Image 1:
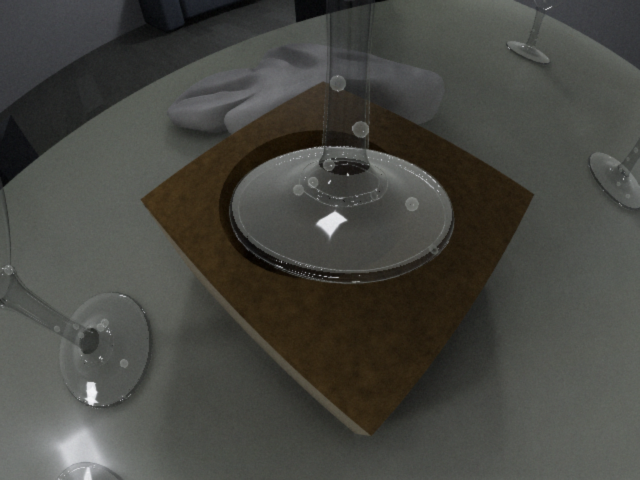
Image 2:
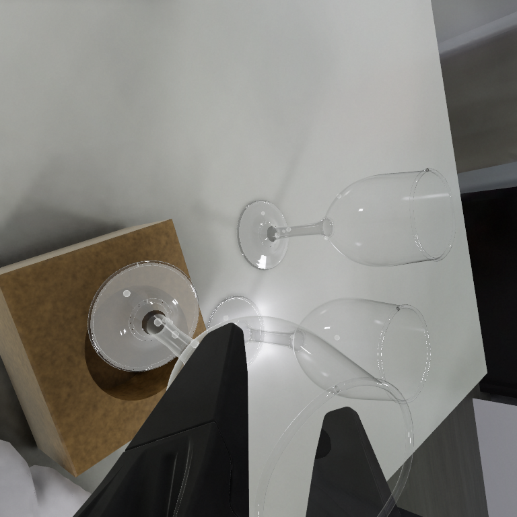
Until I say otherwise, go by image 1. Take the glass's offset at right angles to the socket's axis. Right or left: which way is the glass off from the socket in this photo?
It's off to the right.

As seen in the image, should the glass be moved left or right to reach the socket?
Left

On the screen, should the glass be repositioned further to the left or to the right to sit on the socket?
It should be repositioned further to the left.

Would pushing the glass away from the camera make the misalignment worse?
No

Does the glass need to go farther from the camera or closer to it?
Farther from the camera, by 12 mm.

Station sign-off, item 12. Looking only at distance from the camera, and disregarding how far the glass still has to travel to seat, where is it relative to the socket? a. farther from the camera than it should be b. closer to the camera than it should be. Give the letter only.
b

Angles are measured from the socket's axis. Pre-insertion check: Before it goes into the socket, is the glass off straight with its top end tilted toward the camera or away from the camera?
Its top end is tilted 16° away from the camera.

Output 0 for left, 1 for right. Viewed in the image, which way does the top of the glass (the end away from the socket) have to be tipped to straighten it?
0

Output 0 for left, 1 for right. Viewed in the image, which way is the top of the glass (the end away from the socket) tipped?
1
